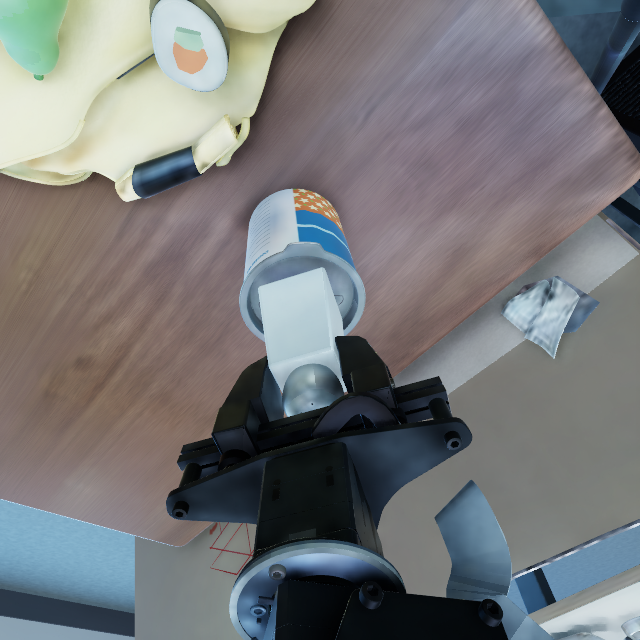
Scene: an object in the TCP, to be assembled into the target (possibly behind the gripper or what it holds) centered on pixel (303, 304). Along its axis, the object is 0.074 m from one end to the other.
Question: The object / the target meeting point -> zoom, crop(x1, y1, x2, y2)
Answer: crop(200, 190, 440, 430)
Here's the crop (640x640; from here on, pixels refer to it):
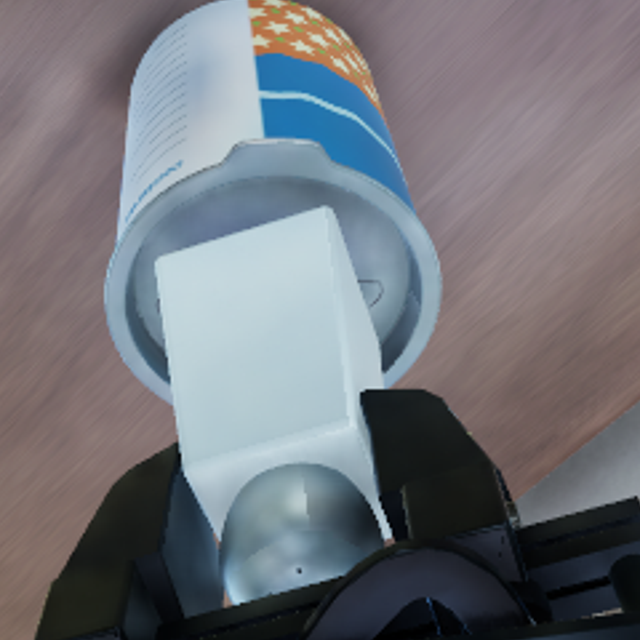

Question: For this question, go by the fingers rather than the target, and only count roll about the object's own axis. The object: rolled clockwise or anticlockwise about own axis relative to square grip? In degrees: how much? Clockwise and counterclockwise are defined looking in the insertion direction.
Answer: 0°

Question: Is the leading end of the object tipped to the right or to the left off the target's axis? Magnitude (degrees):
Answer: 1° left

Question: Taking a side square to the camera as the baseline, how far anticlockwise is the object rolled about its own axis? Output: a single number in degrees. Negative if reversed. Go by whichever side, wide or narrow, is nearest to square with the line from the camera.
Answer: 12

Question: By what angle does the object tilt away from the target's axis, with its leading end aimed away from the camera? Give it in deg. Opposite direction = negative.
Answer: 0

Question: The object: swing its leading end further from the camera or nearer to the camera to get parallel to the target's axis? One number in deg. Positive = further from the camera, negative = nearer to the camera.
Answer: 0

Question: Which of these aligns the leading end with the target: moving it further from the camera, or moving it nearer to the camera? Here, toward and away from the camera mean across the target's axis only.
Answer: further

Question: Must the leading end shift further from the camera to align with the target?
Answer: yes

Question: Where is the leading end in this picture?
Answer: [270, 302]

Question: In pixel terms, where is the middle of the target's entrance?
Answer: [275, 306]

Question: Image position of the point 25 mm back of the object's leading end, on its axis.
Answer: [281, 385]

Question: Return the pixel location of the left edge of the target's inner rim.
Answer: [126, 319]

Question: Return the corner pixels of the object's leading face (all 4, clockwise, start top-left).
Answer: [152, 255], [330, 200], [379, 345], [217, 393]

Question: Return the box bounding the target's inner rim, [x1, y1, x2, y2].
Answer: [126, 178, 421, 416]

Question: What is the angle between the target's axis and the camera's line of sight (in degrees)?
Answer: 37

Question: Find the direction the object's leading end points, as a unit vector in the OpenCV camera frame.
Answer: [-0.10, -0.62, 0.78]

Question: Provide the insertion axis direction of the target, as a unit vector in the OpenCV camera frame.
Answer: [-0.08, -0.62, 0.78]

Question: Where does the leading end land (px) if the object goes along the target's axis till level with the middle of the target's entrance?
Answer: [270, 295]

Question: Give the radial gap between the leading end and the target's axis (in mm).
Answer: 2.7
